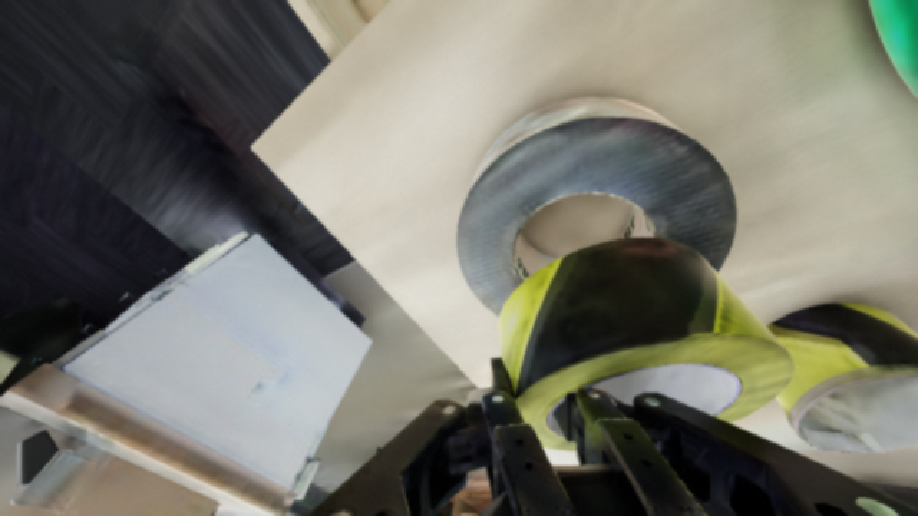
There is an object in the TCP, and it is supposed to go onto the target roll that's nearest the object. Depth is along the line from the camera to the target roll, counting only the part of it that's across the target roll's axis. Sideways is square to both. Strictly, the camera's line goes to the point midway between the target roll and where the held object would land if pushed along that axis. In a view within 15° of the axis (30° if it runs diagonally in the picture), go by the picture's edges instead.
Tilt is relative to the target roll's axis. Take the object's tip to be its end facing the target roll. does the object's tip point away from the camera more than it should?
no
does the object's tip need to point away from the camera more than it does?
yes
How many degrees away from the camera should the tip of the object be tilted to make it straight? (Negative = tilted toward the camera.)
10°
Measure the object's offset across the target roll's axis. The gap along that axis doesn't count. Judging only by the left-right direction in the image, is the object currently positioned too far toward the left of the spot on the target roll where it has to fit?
No
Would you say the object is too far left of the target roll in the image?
No
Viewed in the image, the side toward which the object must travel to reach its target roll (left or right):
Left
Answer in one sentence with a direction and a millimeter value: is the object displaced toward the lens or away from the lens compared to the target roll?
It is displaced 32.5 mm away from the lens.
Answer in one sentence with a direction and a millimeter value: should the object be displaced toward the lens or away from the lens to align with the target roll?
It should be displaced 32.5 mm toward the lens.
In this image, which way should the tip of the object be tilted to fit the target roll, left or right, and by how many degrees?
Right, 9 degrees
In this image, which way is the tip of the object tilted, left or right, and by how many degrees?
Left, 9 degrees
